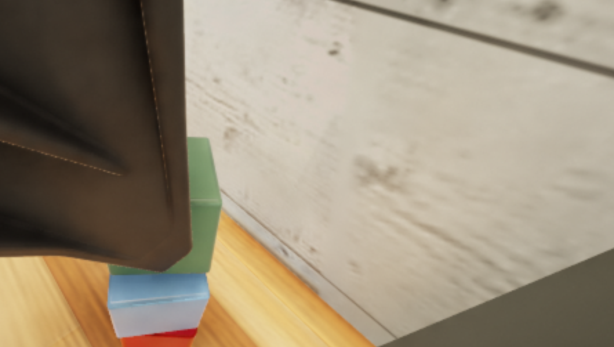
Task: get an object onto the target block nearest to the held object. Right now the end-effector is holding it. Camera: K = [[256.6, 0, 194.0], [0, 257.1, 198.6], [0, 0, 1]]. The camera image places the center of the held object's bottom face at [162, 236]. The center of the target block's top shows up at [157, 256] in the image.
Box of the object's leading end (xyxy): [108, 205, 210, 277]
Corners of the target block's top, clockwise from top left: [112, 221], [196, 218], [211, 297], [105, 307]
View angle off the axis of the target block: 31 degrees
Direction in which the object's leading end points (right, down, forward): [-0.06, 0.74, 0.67]
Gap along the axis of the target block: 1.9 mm
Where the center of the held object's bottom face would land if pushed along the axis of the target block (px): [162, 239]
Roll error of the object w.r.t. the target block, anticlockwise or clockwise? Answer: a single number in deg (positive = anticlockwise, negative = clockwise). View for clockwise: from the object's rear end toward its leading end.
-5
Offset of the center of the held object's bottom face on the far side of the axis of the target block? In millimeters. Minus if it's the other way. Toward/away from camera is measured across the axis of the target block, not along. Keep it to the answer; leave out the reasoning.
6.3
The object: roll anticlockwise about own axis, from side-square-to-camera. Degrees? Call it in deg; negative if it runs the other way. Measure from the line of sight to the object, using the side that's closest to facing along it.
-4
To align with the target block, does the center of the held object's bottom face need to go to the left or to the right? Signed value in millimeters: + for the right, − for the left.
-1.1
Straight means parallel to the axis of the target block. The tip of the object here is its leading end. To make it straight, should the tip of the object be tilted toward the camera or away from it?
The tip should be tilted 4° away from the camera.
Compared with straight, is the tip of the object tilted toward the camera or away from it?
The tip is tilted 4° toward the camera.
